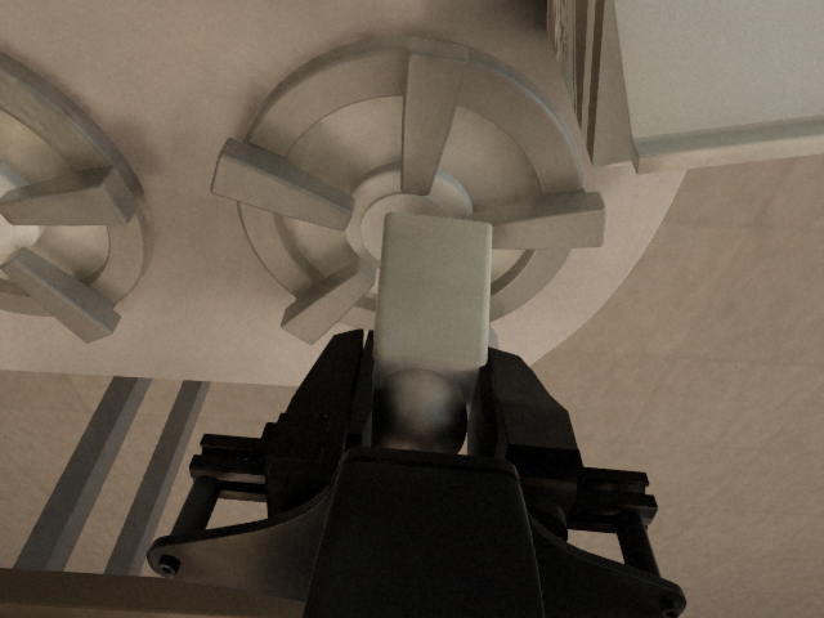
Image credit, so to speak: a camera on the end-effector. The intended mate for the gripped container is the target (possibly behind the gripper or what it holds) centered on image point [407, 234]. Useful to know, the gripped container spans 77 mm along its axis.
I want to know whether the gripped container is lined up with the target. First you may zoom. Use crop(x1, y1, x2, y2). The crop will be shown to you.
crop(250, 30, 670, 450)
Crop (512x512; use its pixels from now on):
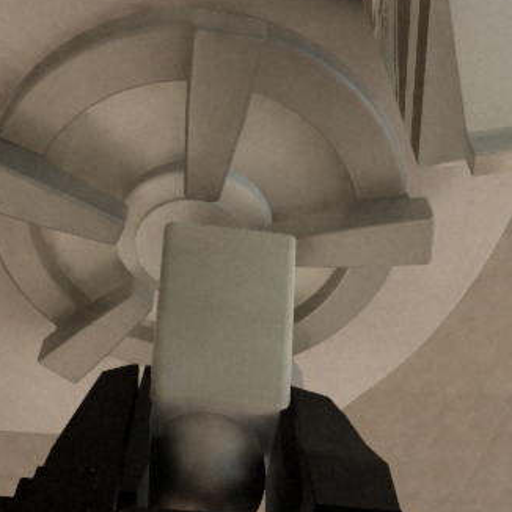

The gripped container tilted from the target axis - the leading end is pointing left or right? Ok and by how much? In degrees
Right, 1°

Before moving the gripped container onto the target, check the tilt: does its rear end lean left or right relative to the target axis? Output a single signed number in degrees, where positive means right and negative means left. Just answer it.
-1

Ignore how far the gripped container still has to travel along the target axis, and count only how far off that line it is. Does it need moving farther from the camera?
Yes.

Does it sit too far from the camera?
No.

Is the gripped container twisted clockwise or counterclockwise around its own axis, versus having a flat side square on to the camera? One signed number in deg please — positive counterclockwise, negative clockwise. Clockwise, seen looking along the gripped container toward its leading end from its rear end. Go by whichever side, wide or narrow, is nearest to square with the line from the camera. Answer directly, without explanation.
-4

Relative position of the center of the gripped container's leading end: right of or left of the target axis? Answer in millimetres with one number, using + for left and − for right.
-10

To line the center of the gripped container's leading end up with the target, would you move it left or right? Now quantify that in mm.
Left, 10 mm
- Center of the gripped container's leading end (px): (223, 277)
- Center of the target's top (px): (192, 248)
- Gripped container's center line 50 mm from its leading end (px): (214, 420)
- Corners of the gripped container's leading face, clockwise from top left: (164, 219), (297, 234), (274, 327), (158, 314)
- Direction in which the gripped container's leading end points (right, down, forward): [0.07, -0.72, 0.69]
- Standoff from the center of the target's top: 21 mm
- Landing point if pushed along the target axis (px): (225, 231)
